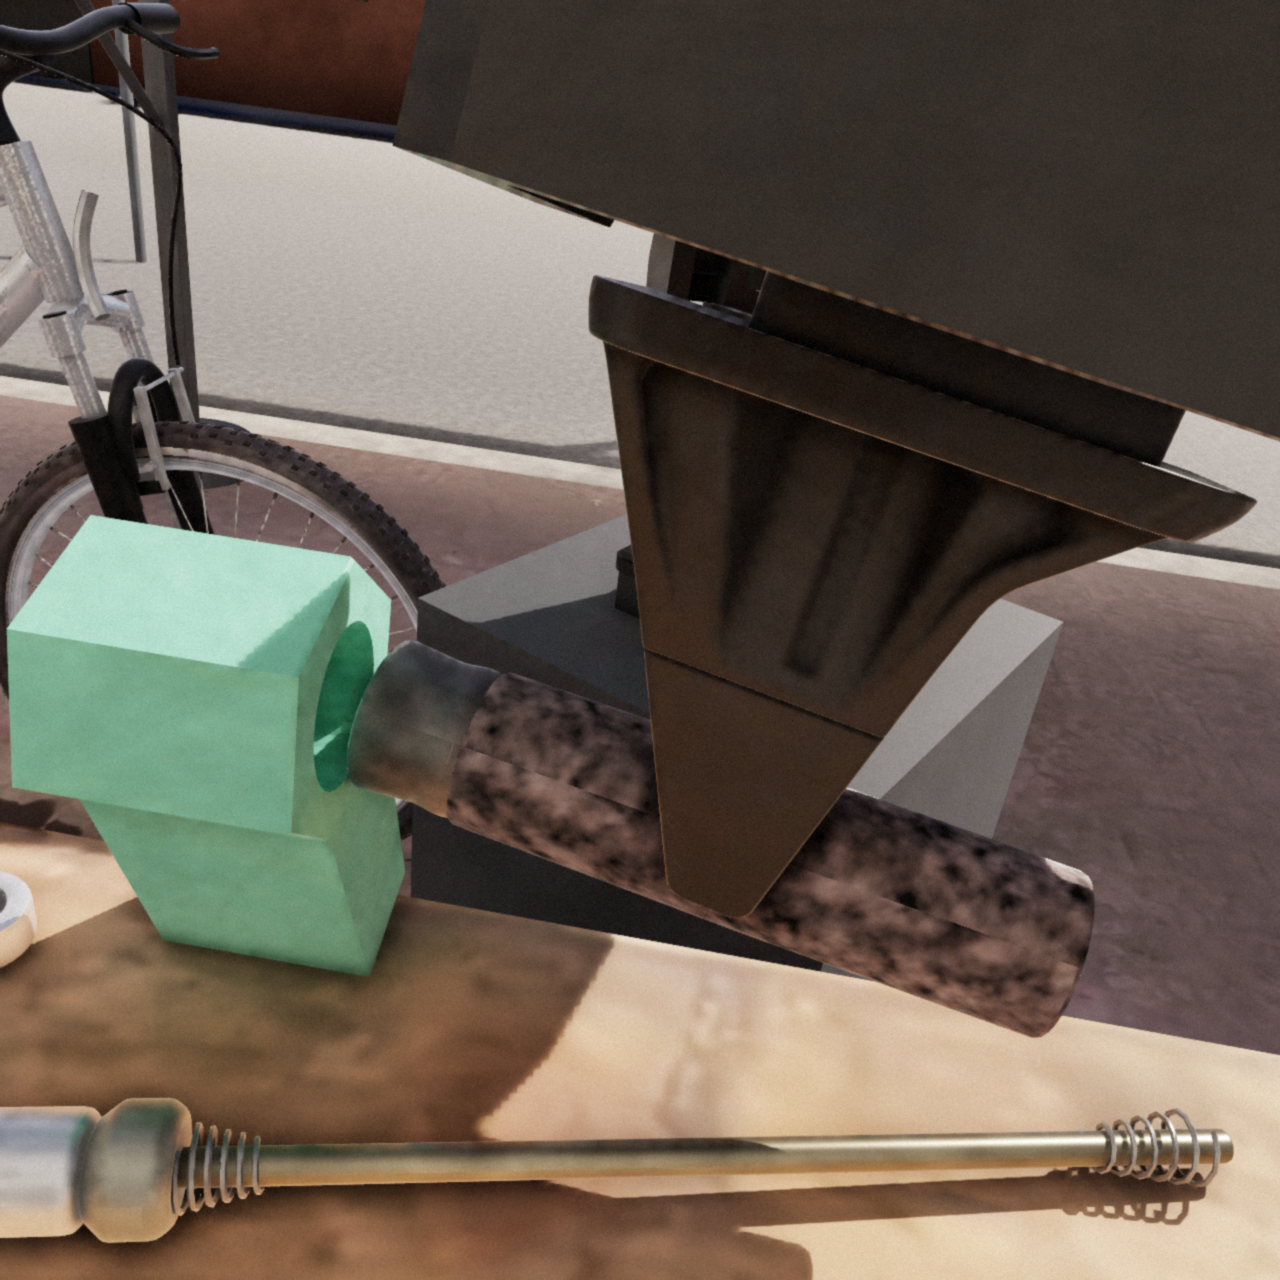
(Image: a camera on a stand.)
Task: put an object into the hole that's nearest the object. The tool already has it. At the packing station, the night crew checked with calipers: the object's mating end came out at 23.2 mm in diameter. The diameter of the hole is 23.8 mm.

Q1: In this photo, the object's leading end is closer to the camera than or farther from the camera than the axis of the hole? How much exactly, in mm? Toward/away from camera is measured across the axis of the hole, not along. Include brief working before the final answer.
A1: Leading end at (379, 710), hole at (345, 706)
Gap along the axis ≈ 2.3 mm
Pushed straight in, it lands at (363, 708)
Its miss has a component of 18.3 px farther from the camera
Scale that way ≈ 2.06 px/mm
Offset = 18.3 / 2.06 = 8.9 mm
Answer: farther, 8.9 mm

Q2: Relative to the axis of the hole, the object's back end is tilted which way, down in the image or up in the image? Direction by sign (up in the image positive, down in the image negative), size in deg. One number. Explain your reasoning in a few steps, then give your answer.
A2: Leading end at (379, 710)
50 mm back along its center line: (705, 830)
If it were straight, that would be at (721, 768)
The difference has a component of 63.4 px down in the image
At about 7.15 px/mm, that's 63.4 / 7.15 = 8.9 mm
Its back end leans asin(8.9 / 50) = 10° that way, so its leading end points up in the image
Answer: -10

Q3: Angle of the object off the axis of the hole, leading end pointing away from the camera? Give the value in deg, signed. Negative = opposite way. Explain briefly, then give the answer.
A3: If it were straight, the object would be seen about 75° from end-on
It's seen about 72° from end-on
Its back end leans 75 - 72 = 3° closer to the camera, so its leading end points farther from the camera
Answer: 3
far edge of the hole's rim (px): (369, 710)
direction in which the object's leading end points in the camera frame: [-0.94, -0.33, 0.12]
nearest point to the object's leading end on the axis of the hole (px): (361, 708)
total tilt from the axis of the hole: 11°
